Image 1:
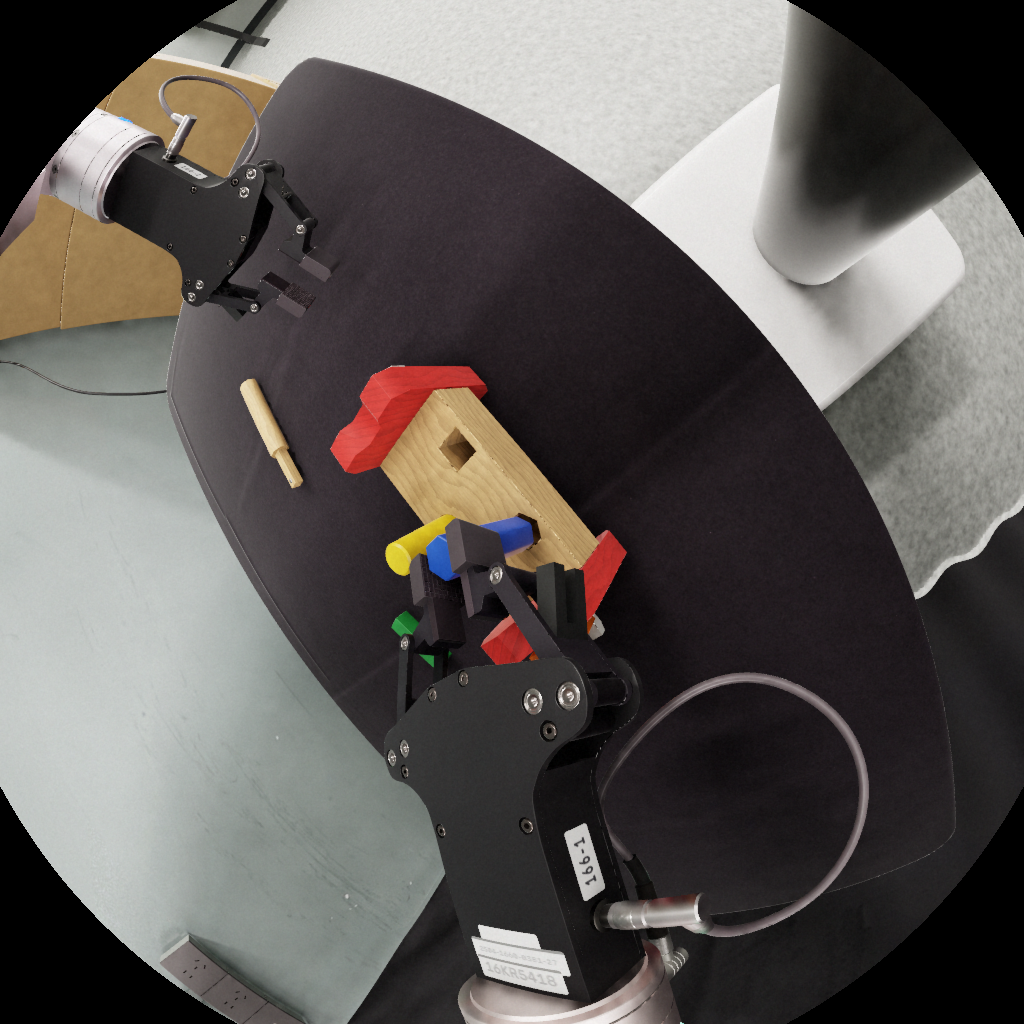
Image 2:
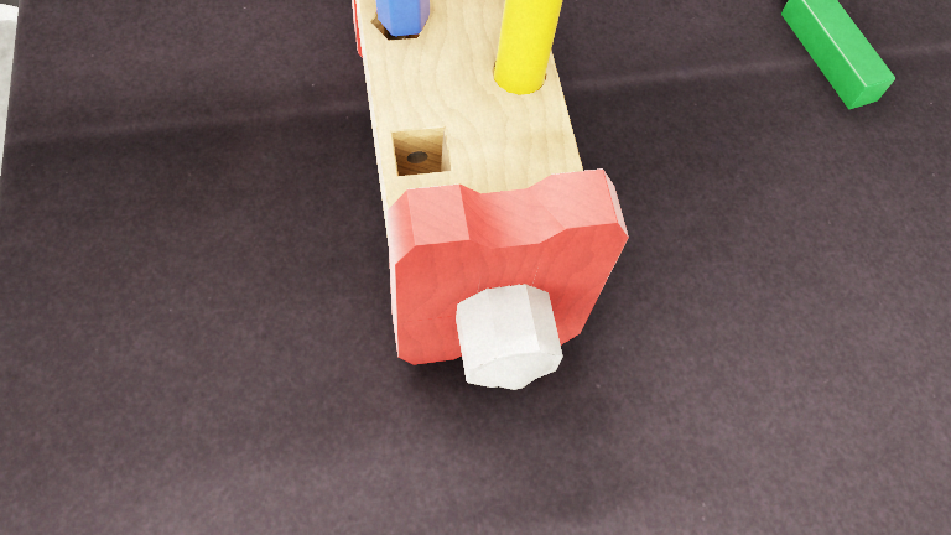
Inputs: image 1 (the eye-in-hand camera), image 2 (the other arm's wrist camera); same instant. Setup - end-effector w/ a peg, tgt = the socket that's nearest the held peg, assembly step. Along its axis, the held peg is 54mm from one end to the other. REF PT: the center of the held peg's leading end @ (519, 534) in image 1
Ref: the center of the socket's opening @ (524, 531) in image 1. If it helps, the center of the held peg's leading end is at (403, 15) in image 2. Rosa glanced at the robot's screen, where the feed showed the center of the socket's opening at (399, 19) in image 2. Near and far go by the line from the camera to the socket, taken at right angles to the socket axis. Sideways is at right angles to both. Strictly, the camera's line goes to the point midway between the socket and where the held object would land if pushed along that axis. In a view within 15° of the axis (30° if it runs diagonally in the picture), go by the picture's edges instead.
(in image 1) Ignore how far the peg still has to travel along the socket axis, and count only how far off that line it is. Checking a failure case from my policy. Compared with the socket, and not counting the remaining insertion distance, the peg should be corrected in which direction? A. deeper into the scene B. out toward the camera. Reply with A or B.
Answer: B
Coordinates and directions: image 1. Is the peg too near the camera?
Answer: No
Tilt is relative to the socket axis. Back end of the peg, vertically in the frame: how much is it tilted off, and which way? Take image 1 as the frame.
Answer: 11°, up
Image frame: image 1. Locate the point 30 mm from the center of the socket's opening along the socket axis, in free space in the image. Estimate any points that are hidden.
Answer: (492, 556)
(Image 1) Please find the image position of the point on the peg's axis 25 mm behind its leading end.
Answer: (488, 543)
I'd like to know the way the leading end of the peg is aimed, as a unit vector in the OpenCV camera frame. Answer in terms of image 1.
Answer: [0.52, -0.11, 0.85]
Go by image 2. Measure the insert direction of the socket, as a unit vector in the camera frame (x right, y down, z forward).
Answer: [-0.07, 0.44, 0.89]
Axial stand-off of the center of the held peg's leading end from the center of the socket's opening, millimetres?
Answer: 2.2 mm
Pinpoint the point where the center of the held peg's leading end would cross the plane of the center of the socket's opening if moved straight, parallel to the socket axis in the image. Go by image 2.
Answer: (404, 20)
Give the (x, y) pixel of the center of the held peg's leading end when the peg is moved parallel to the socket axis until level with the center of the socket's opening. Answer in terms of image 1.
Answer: (521, 532)
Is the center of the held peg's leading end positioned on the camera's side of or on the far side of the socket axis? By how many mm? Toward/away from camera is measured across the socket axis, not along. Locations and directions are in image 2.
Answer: 0.2 mm to the camera's side
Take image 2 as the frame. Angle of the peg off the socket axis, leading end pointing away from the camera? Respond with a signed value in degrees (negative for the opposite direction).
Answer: 11
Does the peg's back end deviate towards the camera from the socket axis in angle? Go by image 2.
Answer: yes
